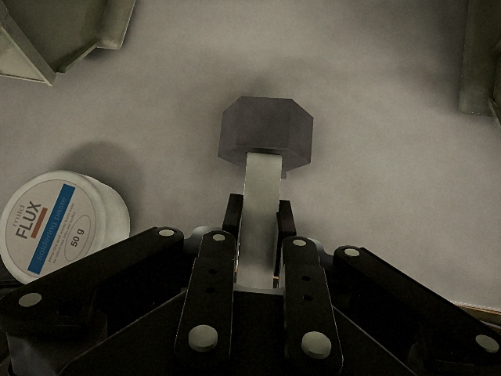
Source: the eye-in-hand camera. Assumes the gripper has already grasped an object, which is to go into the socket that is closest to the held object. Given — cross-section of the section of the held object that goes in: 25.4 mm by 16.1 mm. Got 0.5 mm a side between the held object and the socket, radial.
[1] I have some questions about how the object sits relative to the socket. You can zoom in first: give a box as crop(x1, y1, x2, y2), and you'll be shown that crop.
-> crop(130, 100, 340, 310)
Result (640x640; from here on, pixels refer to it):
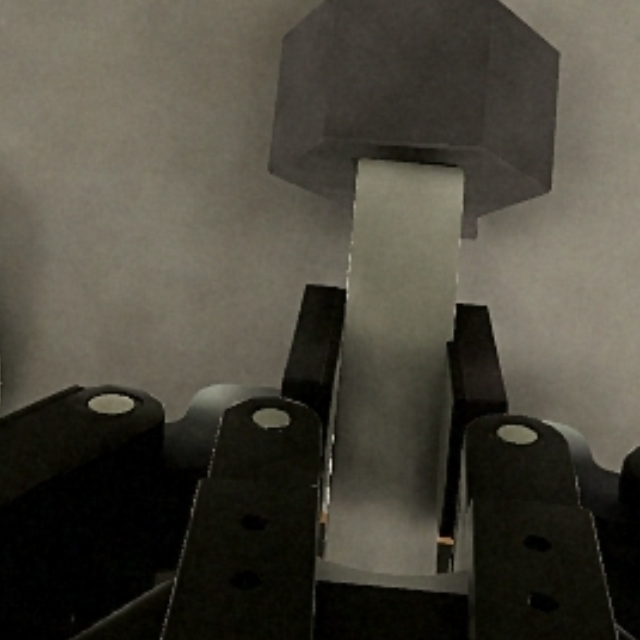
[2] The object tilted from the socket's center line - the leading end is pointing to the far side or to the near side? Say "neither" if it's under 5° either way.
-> neither
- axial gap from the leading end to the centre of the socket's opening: 2.6 mm
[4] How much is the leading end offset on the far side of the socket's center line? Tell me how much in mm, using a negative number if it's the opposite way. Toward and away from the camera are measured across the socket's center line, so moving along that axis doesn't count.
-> -13.1
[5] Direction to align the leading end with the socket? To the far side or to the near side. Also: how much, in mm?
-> far side, 13.1 mm
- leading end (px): (407, 176)
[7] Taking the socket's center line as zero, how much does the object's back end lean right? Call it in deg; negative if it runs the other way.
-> 0
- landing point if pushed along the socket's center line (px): (409, 161)
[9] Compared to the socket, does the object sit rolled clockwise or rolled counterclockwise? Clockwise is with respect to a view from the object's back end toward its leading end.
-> clockwise
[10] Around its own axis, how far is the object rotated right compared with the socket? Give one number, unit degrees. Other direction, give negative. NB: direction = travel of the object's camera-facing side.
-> 6
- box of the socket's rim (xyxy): [350, 156, 457, 206]
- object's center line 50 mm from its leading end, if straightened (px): (379, 497)
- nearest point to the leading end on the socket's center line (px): (406, 198)
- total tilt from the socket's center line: 1°
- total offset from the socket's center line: 13.1 mm
